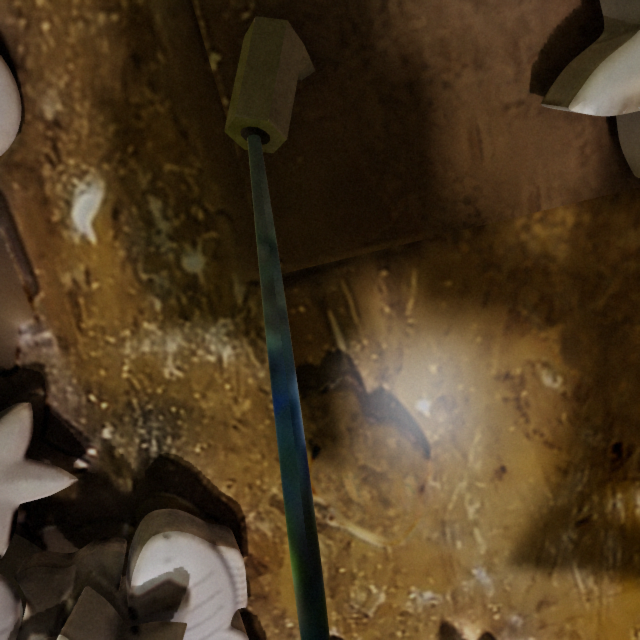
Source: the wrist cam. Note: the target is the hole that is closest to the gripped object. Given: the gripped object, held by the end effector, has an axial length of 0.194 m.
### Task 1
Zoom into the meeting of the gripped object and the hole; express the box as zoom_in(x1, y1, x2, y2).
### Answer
zoom_in(140, 90, 320, 270)
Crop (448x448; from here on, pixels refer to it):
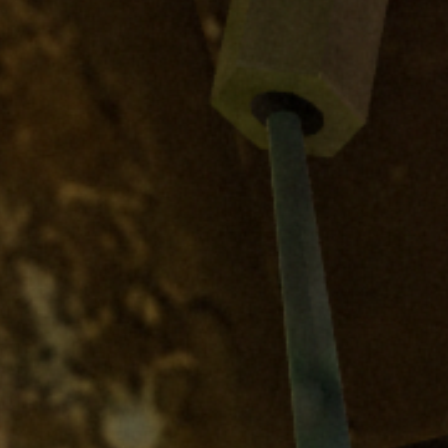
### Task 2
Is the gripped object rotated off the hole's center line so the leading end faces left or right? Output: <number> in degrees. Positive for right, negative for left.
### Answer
-16
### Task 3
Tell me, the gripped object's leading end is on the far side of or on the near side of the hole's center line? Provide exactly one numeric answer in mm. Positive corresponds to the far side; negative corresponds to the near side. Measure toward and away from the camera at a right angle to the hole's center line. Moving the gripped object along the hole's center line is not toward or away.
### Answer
-2
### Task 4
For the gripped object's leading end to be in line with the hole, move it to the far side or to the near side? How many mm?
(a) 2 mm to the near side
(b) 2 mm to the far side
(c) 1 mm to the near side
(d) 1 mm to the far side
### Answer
b
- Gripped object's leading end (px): (283, 120)
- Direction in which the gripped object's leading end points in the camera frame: [-0.14, -0.98, 0.16]
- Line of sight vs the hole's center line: 58 degrees
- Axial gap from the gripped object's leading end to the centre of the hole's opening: 2 mm
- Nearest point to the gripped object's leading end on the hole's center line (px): (283, 131)
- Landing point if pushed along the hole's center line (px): (286, 103)
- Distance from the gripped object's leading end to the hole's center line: 2 mm
